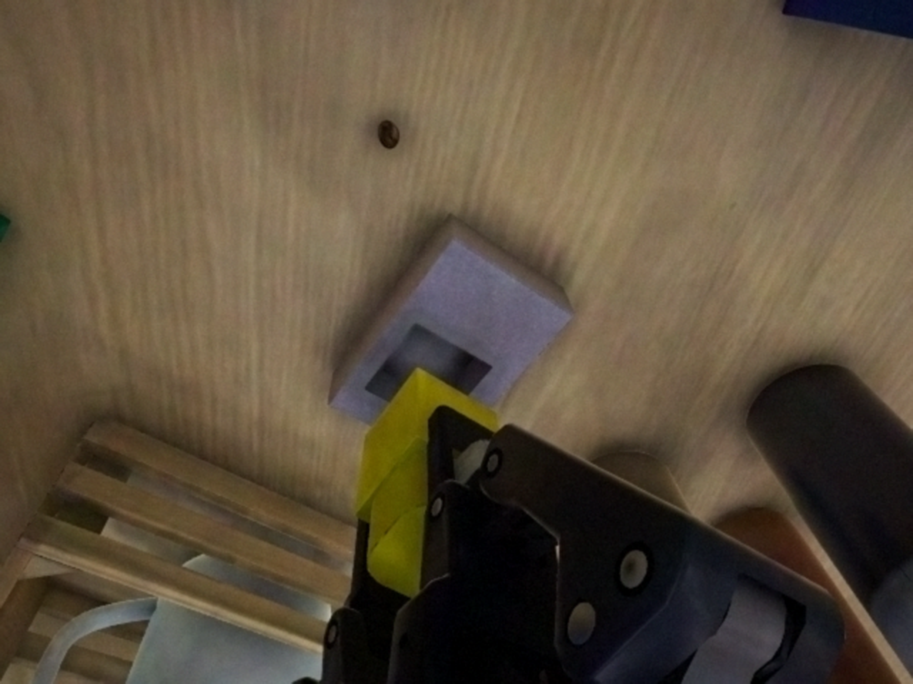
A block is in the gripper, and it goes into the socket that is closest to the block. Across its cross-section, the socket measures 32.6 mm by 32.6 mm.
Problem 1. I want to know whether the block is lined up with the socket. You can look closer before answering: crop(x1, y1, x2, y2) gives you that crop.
crop(330, 300, 570, 540)
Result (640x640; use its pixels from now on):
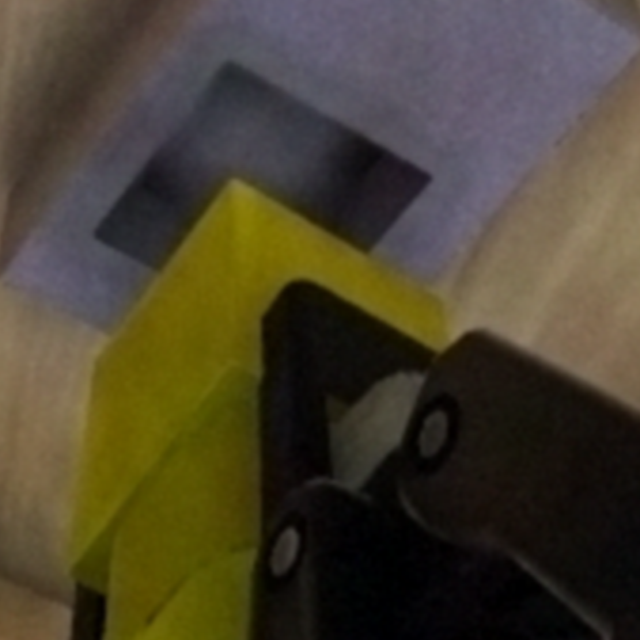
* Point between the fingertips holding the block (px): (260, 451)
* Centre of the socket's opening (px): (261, 206)
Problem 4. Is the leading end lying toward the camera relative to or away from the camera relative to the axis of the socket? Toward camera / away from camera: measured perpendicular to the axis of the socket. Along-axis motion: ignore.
Away
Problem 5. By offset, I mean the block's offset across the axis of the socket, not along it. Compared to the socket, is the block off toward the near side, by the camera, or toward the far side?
Toward the far side, 3 mm.
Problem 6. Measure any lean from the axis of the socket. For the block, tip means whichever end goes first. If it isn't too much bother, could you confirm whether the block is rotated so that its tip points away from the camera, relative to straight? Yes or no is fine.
Yes
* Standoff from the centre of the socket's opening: 22 mm
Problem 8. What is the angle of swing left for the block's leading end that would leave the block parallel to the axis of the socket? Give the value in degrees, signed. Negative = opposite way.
0
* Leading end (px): (268, 334)
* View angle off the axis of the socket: 36°
